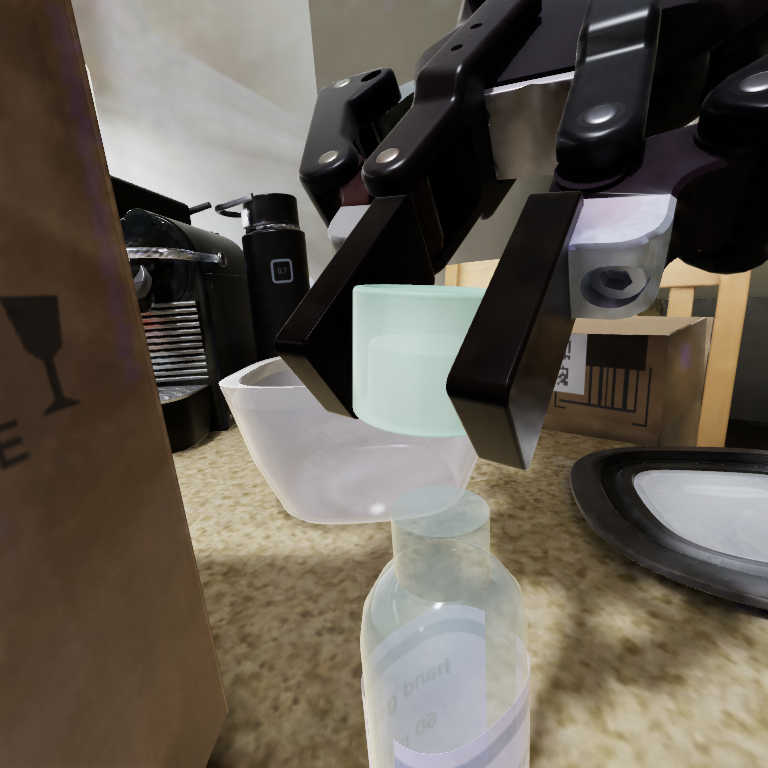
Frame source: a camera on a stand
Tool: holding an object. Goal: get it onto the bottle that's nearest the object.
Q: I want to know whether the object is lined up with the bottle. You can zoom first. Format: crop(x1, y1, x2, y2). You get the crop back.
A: crop(230, 210, 660, 640)
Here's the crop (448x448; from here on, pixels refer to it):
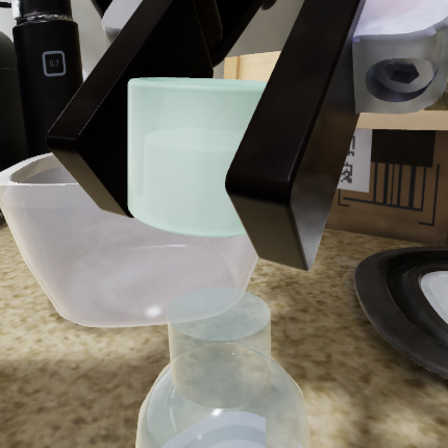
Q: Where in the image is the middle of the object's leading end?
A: (202, 209)
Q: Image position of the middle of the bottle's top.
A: (217, 310)
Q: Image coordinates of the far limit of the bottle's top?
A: (216, 286)
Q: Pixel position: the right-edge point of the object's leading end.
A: (278, 214)
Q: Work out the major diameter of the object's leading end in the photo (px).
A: 152 px
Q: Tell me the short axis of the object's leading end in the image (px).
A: 50 px
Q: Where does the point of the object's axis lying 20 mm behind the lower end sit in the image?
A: (210, 84)
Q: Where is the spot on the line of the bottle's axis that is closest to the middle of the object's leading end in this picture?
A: (212, 200)
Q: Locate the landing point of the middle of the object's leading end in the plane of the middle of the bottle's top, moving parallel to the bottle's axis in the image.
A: (208, 326)
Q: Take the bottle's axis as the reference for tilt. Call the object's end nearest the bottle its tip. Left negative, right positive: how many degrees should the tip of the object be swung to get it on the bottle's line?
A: 6°
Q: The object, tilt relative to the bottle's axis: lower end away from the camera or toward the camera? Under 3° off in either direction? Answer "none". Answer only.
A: none
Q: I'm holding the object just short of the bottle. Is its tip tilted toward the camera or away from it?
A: Away from the camera.
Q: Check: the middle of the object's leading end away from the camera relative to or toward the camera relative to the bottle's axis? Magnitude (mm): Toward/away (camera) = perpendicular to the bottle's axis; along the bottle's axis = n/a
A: toward, 5 mm
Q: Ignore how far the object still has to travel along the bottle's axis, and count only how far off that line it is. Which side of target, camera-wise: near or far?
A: Near.
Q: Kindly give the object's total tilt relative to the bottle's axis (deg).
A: 6°
